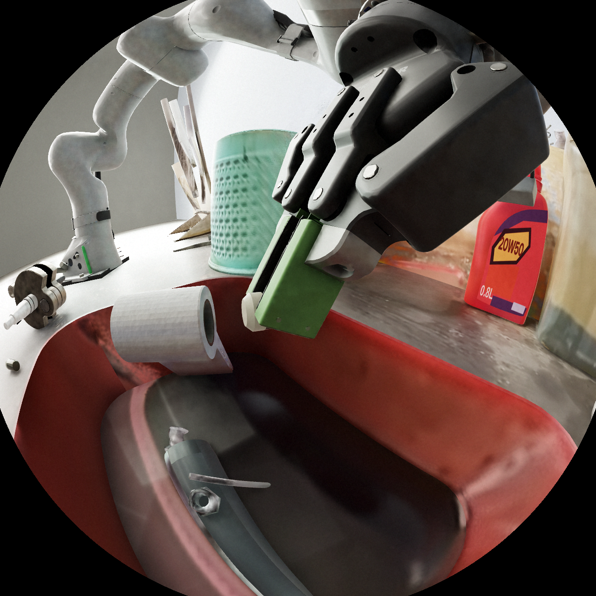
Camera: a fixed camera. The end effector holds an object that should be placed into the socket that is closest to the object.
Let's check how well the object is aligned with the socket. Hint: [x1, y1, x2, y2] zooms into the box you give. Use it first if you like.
[180, 250, 290, 360]
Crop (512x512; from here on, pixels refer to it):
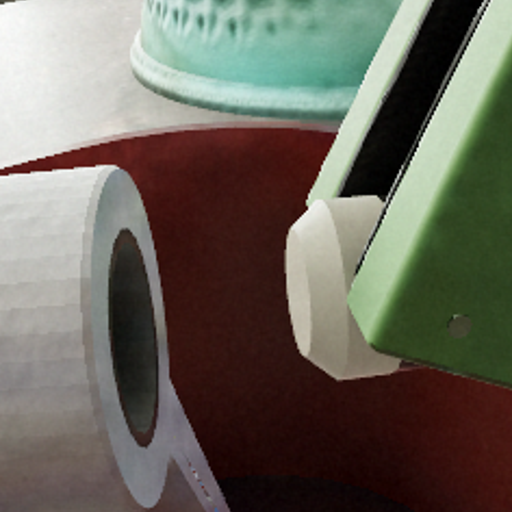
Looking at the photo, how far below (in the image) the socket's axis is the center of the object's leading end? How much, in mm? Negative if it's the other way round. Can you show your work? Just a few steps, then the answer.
Leading end at [297, 292], socket at [135, 338]
Gap along the axis ≈ 13.1 mm
Pushed straight in, it lands at [134, 306]
Its miss has a component of 31.3 px up in the image
Scale that way ≈ 12.94 px/mm
Offset = 31.3 / 12.94 = 2.4 mm
Final answer: -2.4
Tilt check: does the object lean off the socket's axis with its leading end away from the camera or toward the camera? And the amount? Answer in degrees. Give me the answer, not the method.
toward, 13°
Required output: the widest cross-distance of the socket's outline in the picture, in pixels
190 px
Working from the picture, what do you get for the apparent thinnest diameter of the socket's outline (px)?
41 px
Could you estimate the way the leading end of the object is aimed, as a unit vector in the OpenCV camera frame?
[-0.91, 0.08, -0.41]
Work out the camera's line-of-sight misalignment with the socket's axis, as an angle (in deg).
77°
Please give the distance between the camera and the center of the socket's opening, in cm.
8.1 cm
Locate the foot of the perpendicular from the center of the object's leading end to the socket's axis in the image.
[300, 324]
